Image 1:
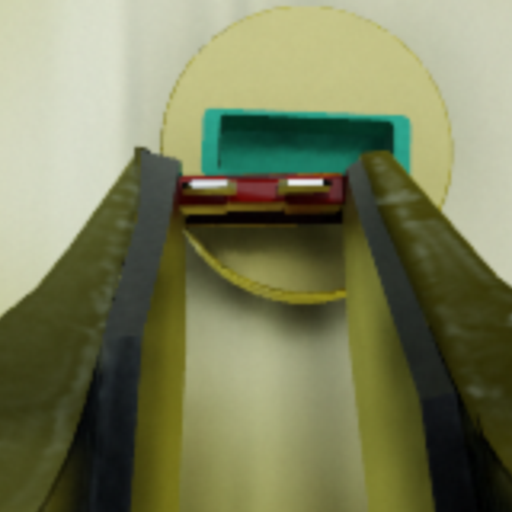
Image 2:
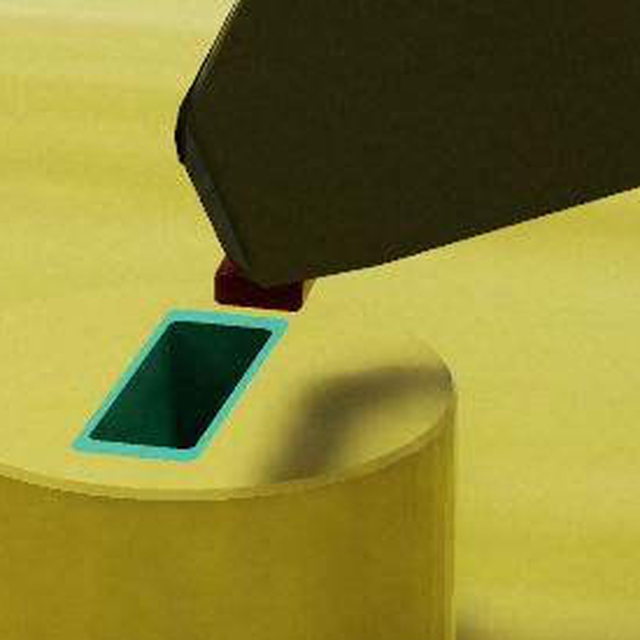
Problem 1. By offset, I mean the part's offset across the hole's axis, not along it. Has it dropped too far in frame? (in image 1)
Yes
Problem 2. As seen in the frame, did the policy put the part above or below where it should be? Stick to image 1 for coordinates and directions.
Below
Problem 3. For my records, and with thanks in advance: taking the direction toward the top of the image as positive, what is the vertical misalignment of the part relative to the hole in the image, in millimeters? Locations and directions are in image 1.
-7.9 mm
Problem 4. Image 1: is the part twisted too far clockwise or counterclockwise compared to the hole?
counterclockwise
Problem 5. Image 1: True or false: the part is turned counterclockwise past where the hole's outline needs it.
True
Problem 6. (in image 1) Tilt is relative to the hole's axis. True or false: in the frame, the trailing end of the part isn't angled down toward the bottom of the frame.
False
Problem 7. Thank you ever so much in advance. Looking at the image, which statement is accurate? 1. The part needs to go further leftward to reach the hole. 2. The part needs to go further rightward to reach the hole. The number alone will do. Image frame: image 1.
2
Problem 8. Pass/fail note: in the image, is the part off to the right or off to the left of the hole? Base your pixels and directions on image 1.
Off to the left
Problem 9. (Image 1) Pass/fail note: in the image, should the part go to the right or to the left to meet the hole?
To the right
